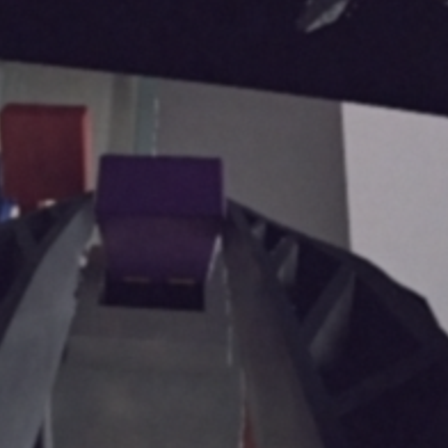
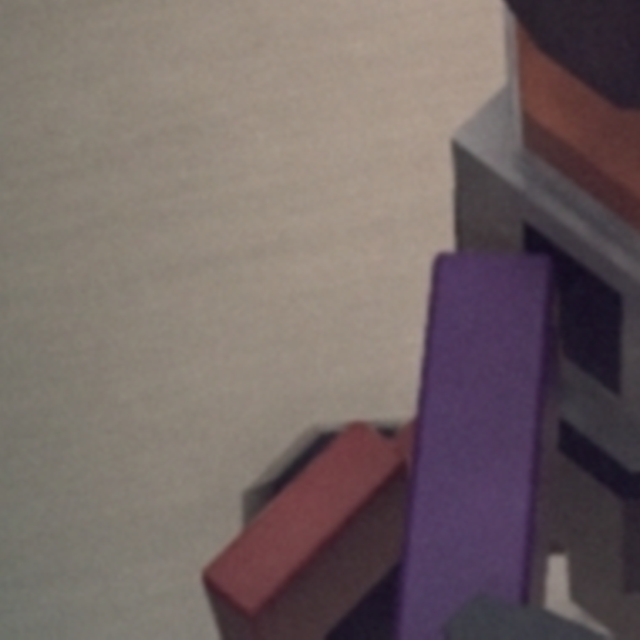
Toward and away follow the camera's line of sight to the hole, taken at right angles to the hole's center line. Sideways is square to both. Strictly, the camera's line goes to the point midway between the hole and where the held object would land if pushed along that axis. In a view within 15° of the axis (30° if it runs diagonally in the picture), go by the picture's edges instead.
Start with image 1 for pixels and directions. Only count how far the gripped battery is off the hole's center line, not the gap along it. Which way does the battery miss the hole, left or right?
right
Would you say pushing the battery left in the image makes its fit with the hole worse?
No
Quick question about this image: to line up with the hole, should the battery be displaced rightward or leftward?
It should be displaced leftward.
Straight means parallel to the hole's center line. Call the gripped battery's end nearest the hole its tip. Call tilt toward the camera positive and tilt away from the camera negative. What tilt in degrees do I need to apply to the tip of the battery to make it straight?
+37°
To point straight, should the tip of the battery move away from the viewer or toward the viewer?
toward
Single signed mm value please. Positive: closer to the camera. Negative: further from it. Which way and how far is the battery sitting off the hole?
-5.5
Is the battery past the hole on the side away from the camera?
Yes
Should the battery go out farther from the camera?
No
